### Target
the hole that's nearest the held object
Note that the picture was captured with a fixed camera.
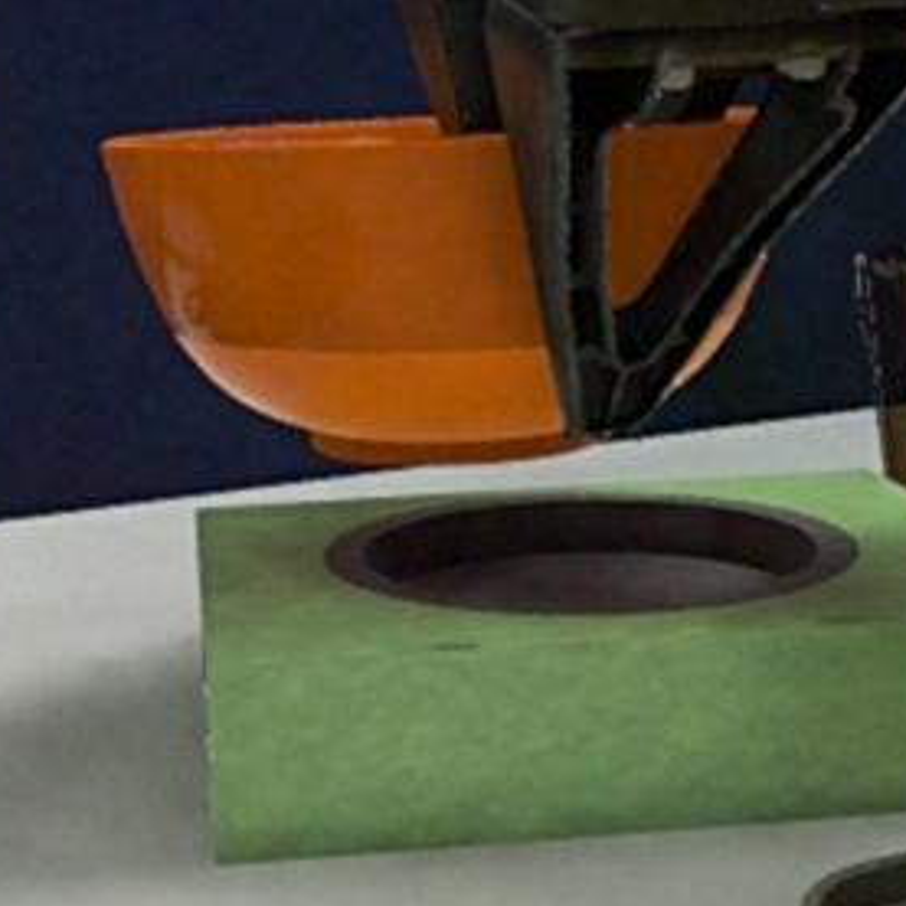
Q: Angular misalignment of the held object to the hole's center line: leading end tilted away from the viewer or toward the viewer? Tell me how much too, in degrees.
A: 1 degree away

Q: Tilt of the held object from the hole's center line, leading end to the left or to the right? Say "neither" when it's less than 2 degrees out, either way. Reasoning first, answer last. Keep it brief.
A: Leading end at (460, 436)
50 mm back along its center line: (449, 151)
If it were straight, that would be at (451, 150)
The difference has a component of 1.4 px to the left
At about 5.8 px/mm, that's 1.4 / 5.8 = 0.2 mm
Its upper end leans asin(0.2 / 50) = 0° that way
=> neither
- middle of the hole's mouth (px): (587, 545)
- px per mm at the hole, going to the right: 5.5
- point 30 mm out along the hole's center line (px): (584, 384)
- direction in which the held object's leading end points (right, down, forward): [0.04, 0.99, 0.16]
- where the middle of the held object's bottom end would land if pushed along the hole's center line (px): (464, 564)
